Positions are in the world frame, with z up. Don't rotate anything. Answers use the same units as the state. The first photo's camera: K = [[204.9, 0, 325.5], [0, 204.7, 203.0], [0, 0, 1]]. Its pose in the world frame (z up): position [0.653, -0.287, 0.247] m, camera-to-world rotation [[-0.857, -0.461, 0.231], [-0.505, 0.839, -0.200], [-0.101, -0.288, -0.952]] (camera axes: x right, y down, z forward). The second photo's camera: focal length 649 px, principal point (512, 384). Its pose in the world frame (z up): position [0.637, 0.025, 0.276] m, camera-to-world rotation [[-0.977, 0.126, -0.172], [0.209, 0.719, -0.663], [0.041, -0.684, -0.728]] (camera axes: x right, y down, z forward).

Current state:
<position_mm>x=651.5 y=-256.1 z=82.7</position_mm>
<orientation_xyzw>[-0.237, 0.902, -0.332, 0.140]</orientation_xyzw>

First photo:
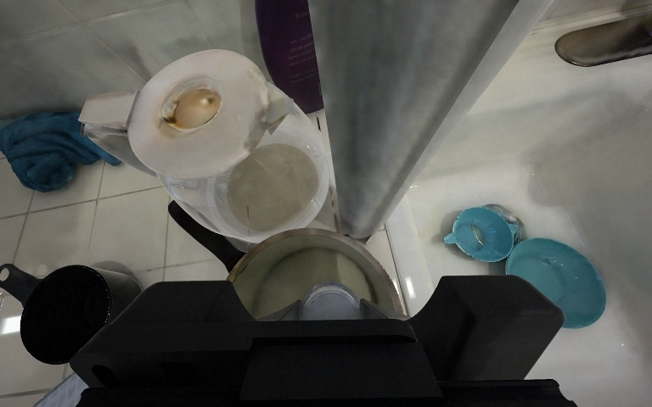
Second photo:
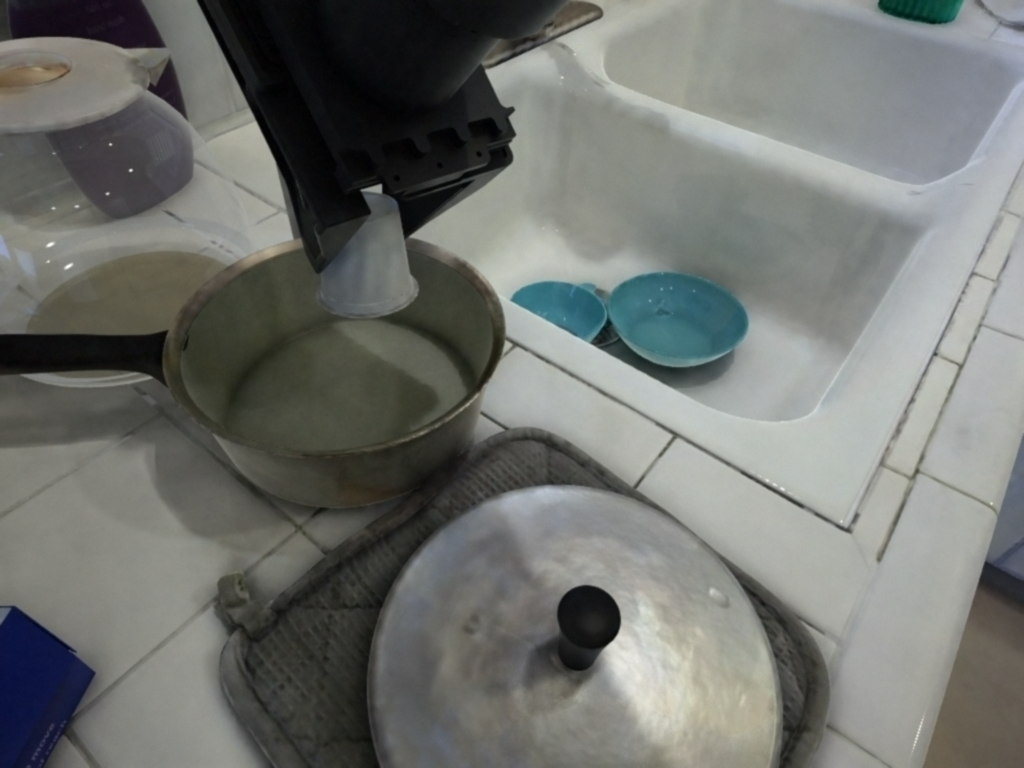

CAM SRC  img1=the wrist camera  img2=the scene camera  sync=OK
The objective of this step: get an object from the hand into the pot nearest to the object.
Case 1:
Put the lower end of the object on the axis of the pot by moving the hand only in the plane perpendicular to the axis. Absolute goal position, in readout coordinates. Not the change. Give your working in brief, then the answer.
Now at x=651.5 y=-256.1 z=82.7
Move by x=15.0 y=18.9 z=0.0
x: 651.5 + 15.0 = 666.5
y: -256.1 + 18.9 = -237.2
z: 82.7 + 0.0 = 82.7
Final answer: x=666.5 y=-237.2 z=82.7

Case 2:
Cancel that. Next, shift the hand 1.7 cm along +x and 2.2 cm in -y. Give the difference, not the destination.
x=17.0 y=-22.0 z=0.0
